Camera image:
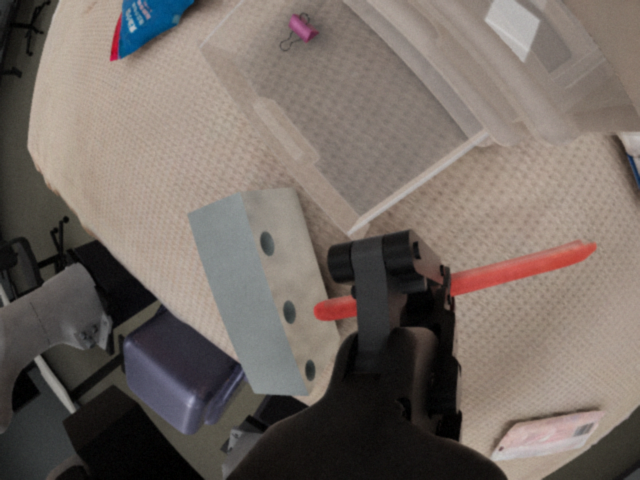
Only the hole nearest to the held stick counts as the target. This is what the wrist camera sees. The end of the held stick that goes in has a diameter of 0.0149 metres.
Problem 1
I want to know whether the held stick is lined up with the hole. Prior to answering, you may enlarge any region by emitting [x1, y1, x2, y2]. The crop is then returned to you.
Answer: [280, 270, 400, 390]
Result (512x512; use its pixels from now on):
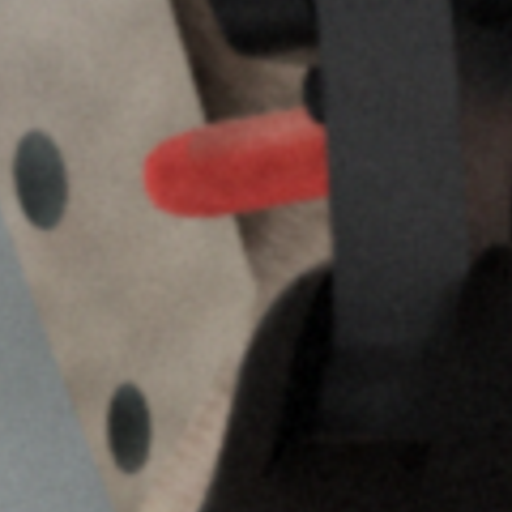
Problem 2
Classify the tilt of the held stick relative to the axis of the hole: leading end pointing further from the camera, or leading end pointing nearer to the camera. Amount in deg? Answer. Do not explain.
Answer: Nearer, 1°
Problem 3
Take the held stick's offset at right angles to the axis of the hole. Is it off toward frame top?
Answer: No
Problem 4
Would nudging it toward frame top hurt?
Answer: No
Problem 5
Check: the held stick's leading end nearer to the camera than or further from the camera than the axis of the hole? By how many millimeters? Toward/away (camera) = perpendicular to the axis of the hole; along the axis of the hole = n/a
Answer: Further, 1.5 mm
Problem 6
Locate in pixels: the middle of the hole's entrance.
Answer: [41, 179]
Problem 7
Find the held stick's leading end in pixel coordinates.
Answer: [155, 180]
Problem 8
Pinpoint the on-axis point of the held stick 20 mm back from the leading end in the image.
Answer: [270, 162]
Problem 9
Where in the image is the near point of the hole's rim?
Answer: [14, 182]
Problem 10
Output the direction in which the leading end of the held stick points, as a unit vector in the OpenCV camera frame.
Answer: [-0.91, 0.23, 0.35]
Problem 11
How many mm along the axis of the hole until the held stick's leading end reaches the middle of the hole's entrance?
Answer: 20.2 mm
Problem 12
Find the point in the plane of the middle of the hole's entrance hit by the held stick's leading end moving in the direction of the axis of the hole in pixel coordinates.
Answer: [48, 193]
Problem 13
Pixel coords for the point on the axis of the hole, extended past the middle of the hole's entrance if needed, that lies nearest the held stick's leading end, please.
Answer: [148, 165]
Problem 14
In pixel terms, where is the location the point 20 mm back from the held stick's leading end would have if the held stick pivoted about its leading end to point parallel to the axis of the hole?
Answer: [270, 164]
